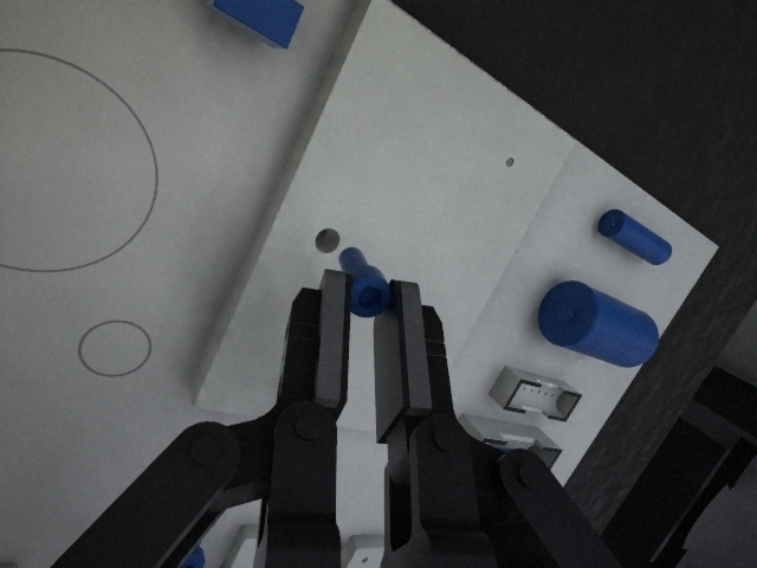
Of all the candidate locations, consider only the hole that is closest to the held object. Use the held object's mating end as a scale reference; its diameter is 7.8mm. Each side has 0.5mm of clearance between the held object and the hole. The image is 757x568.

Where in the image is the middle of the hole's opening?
[327, 241]

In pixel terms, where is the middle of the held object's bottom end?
[350, 258]

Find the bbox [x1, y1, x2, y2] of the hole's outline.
[315, 228, 339, 252]

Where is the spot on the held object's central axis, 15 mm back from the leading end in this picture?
[360, 278]

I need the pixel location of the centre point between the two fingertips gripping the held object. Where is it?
[363, 316]

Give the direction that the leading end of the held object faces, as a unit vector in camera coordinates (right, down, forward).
[-0.23, -0.43, 0.87]

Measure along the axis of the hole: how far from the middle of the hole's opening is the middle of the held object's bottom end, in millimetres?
22.7 mm

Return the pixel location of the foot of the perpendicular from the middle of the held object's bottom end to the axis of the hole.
[353, 265]

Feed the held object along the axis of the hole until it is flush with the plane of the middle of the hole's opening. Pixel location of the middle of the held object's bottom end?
[325, 234]

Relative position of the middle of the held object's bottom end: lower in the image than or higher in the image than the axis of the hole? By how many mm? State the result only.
2.6 mm higher

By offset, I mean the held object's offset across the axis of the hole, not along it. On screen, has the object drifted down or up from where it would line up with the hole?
Up

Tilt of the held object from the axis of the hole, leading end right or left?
right

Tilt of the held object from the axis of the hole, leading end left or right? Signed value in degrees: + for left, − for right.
-12

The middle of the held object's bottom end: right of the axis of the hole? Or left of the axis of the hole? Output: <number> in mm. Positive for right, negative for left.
-0.7

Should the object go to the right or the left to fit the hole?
It should go to the right.
